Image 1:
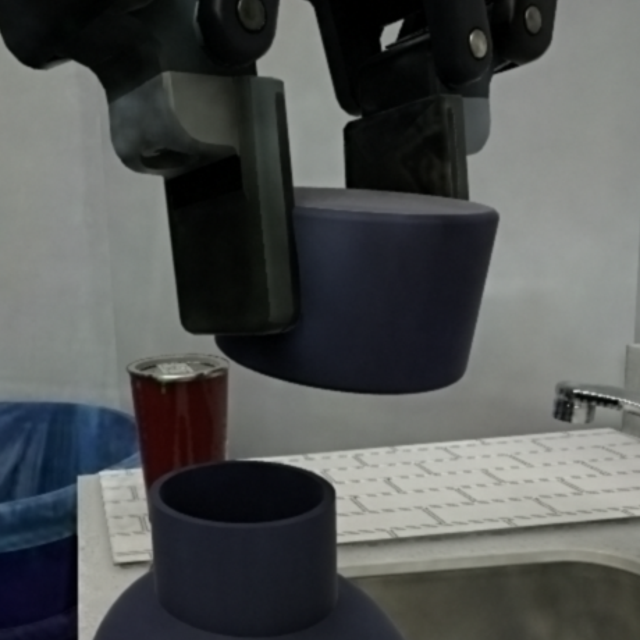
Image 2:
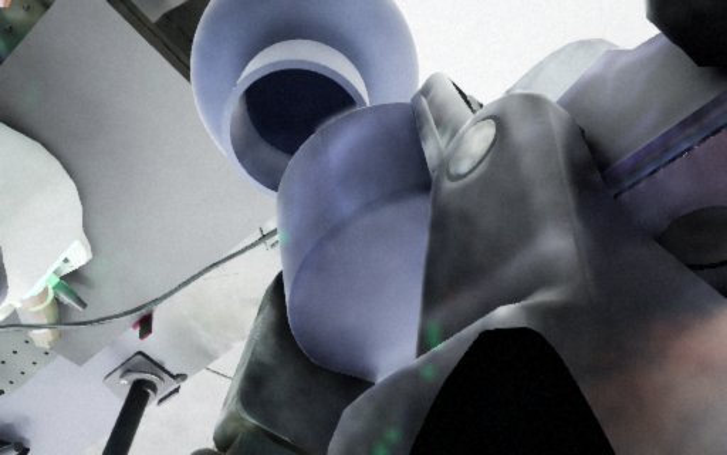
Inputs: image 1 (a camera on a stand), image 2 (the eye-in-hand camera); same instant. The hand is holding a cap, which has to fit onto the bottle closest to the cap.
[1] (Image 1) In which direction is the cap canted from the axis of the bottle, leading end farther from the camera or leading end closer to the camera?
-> Farther

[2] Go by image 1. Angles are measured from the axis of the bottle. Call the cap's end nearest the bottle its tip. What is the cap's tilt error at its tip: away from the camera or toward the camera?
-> The tip is off by 7° away from the camera.

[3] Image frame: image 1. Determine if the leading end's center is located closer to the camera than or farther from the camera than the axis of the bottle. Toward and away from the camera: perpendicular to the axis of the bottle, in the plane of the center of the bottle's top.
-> Closer

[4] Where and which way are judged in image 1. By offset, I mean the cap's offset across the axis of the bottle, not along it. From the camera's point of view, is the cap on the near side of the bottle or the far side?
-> The near side.

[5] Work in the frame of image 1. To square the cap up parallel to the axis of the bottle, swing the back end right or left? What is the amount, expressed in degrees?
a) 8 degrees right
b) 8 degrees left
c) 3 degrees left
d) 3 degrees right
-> b

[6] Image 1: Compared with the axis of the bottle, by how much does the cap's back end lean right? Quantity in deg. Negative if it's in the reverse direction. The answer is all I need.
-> 8
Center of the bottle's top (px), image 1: (239, 489)
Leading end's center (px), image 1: (333, 352)
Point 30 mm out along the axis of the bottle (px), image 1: (233, 342)
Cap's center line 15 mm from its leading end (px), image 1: (345, 270)
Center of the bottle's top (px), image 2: (298, 137)
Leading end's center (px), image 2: (384, 202)
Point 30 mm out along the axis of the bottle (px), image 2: (288, 196)
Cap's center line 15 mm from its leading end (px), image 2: (405, 251)
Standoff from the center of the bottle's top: 0.029 m
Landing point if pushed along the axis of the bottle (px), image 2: (374, 145)
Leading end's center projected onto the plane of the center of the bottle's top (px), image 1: (335, 502)
